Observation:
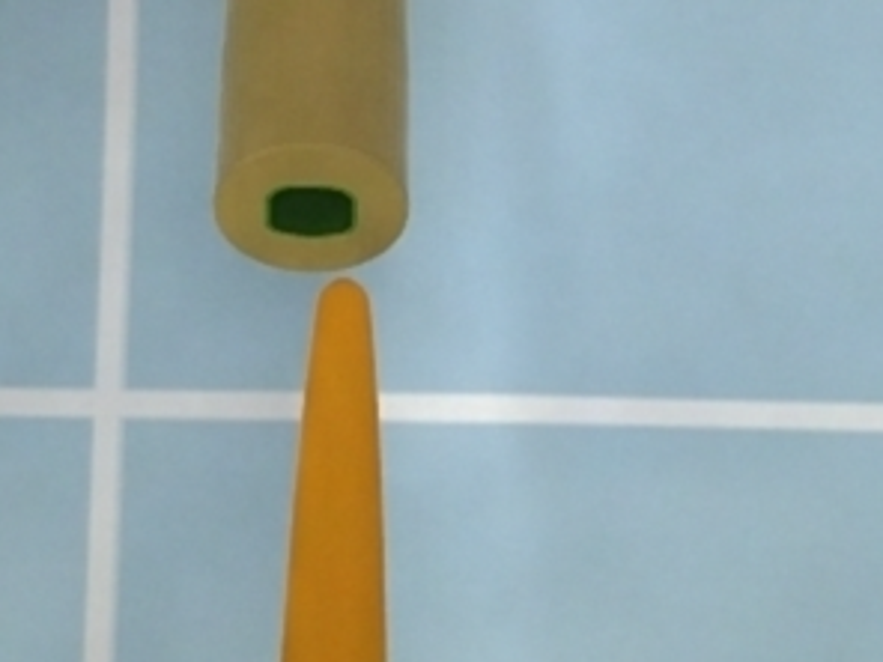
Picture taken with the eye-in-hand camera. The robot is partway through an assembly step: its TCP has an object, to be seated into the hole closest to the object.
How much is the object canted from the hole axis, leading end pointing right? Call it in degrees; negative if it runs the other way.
0

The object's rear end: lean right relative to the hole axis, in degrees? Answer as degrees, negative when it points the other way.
0

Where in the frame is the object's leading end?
(344,281)

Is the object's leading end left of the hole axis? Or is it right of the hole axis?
Right

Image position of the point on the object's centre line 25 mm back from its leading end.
(336,554)

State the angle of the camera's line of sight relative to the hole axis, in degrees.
51°

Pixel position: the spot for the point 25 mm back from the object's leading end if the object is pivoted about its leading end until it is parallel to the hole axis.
(339,551)

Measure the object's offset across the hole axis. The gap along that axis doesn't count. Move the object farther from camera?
Yes

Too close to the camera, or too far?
Too close.

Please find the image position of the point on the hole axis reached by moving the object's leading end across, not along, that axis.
(308,297)

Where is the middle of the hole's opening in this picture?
(311,212)

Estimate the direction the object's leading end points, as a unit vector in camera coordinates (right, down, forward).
[-0.01, -0.77, 0.63]

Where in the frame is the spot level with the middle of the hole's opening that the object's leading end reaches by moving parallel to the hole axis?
(345,196)

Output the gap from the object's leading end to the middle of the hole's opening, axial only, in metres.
0.009 m

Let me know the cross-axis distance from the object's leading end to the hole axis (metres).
0.003 m
